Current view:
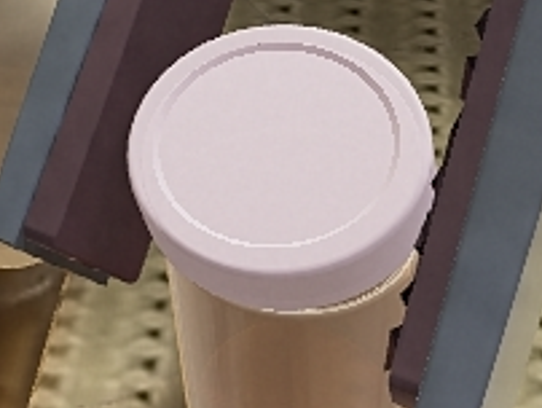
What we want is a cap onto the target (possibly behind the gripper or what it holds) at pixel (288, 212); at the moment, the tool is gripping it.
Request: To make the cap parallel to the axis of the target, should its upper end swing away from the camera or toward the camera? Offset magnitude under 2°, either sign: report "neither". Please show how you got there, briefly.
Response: If it were straight, the cap would be seen about 43° from end-on
It's seen about 31° from end-on
Its upper end leans 43 - 31 = 12° toward the camera, so its leading end points away from the camera
=> away
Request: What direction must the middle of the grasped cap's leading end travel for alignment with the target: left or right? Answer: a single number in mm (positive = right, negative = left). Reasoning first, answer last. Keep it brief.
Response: Leading end at (281, 175), target at (288, 212)
Gap along the axis ≈ 4.4 mm
Pushed straight on, it lands at (283, 212)
Its miss has a component of 4.4 px left
Scale that way ≈ 12.3 px/mm
Offset = 4.4 / 12.3 = 0.4 mm
=> 0.4
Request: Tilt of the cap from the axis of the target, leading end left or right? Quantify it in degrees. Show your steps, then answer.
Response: Leading end at (281, 175)
10 mm back along its center line: (264, 107)
If it were straight, that would be at (277, 85)
The difference has a component of 14.2 px left
At about 13.48 px/mm, that's 14.2 / 13.48 = 1.1 mm
Its upper end leans asin(1.1 / 10) = 6° that way, so its leading end points right
=> right, 6°
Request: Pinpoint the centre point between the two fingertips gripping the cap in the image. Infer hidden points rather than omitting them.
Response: (233, 326)
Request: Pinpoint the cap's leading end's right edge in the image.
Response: (436, 169)
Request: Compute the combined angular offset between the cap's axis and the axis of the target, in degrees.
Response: 14°
